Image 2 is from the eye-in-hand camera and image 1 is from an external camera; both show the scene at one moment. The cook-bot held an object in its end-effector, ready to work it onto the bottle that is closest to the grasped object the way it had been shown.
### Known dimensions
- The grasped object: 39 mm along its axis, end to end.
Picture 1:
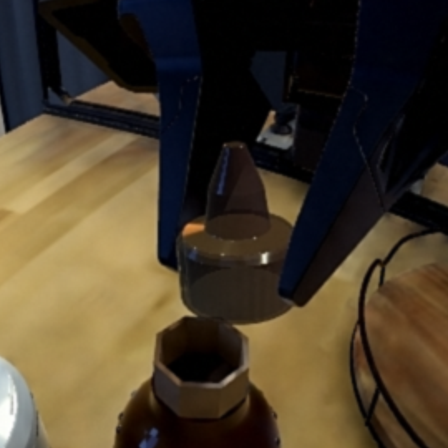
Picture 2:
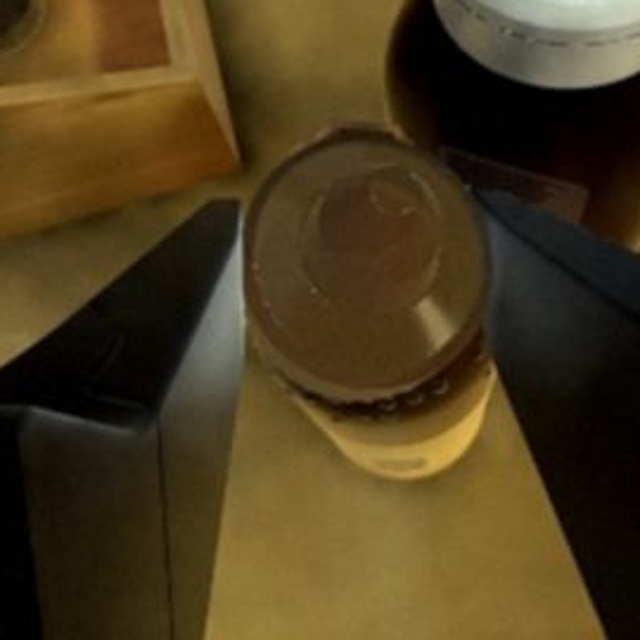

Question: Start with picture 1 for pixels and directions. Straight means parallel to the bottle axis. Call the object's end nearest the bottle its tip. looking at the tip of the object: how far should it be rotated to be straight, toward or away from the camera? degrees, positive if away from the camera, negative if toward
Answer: +11°

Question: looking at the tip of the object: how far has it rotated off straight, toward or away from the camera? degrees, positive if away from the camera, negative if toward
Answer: -11°

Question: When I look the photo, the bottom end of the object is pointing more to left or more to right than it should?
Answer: right

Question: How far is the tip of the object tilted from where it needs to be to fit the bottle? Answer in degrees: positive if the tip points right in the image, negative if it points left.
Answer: +6°

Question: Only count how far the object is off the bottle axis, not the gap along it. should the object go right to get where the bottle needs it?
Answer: no

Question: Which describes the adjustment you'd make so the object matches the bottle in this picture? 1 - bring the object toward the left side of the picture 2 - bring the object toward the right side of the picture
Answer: 1

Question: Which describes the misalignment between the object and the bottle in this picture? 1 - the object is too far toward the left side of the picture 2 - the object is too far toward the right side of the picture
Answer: 2

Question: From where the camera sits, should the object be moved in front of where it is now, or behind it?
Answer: in front
